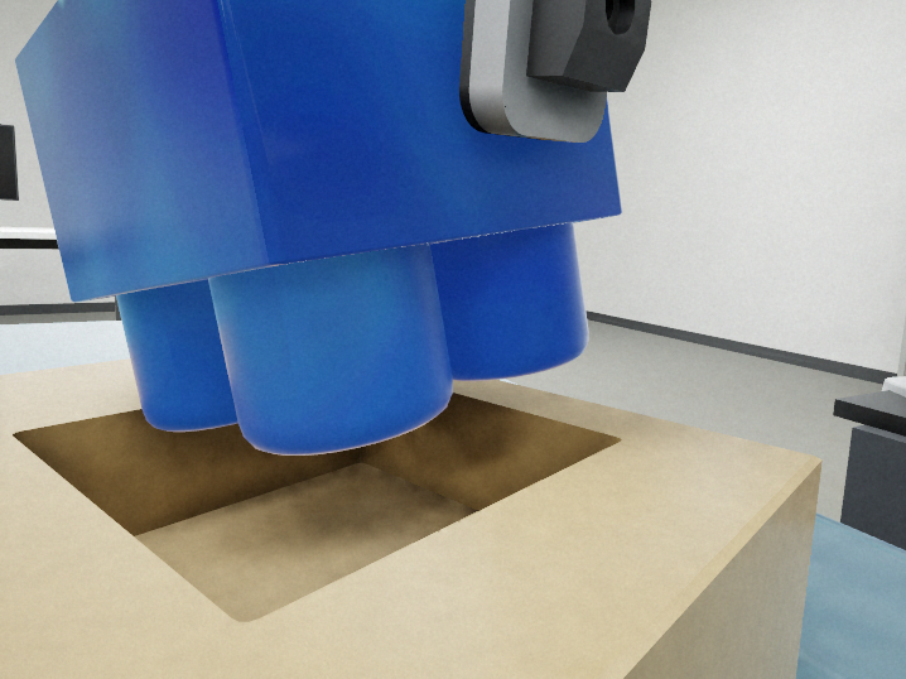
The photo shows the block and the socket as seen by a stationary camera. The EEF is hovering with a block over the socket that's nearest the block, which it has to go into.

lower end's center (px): (375, 387)
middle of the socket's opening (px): (331, 436)
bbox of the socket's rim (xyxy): [9, 368, 625, 626]
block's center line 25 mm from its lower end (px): (348, 236)
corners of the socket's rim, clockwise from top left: (9, 433), (363, 368), (625, 439), (242, 626)
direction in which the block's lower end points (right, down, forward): [0.16, 0.98, 0.11]
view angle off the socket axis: 71 degrees
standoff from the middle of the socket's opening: 6.7 mm
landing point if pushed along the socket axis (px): (375, 426)
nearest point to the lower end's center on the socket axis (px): (331, 395)
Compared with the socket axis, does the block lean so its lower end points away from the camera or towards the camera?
towards
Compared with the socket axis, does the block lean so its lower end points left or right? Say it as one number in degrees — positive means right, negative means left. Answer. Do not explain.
11
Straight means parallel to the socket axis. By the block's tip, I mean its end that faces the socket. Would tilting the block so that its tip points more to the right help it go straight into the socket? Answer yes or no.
no
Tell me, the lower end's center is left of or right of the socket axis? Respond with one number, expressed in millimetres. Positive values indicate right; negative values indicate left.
6.9
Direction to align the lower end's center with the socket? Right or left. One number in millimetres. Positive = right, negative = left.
-6.9
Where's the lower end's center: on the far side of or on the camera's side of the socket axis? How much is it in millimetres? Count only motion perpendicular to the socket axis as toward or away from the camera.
4.4 mm to the far side
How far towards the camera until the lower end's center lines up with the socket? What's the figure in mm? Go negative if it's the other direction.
4.4
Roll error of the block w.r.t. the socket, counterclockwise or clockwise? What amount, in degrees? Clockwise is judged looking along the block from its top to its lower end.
2 degrees clockwise
